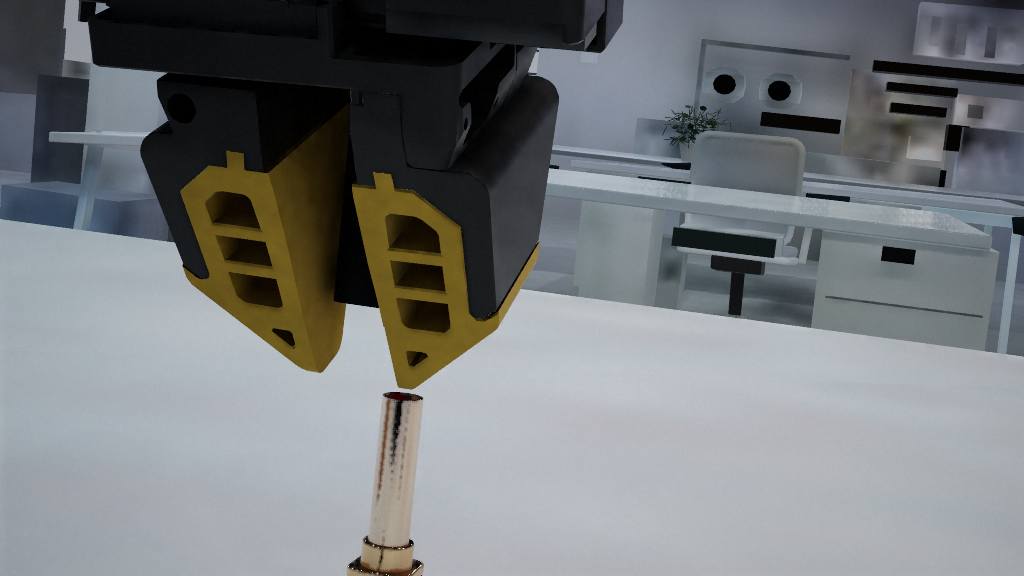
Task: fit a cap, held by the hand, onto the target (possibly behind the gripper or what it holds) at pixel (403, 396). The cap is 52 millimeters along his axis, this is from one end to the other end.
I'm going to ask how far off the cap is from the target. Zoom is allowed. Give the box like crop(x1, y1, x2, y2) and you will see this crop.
crop(280, 230, 490, 440)
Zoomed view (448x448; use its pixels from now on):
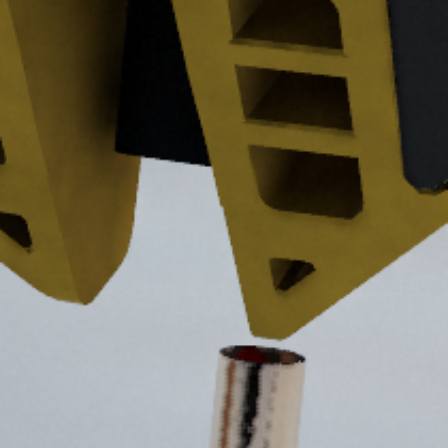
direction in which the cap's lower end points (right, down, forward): [-0.10, 0.99, 0.12]
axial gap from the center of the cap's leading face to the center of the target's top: 19.9 mm

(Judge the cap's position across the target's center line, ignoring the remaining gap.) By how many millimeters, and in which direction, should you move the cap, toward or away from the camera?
2.1 mm toward the camera

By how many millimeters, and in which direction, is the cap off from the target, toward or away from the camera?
2.1 mm away from the camera
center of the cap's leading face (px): (198, 154)
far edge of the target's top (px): (262, 345)
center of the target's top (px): (262, 354)
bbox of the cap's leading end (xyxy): [104, 138, 290, 171]
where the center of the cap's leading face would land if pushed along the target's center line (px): (180, 343)
